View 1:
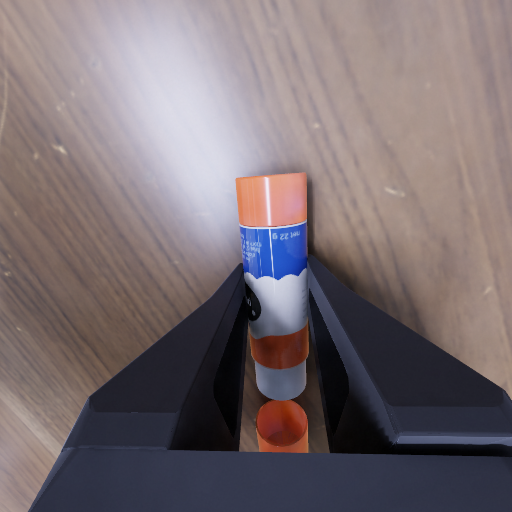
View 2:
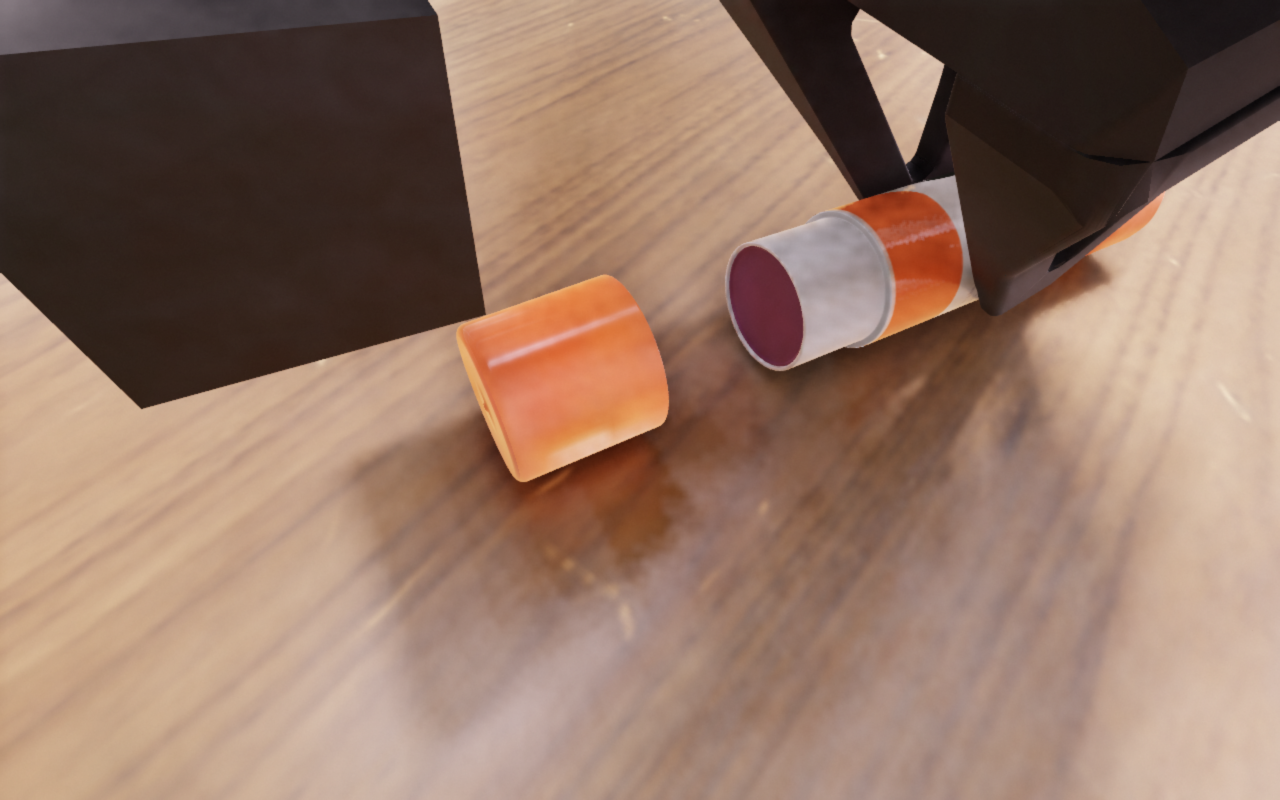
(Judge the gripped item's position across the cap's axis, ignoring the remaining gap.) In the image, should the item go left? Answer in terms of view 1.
Yes
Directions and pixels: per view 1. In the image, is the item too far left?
No
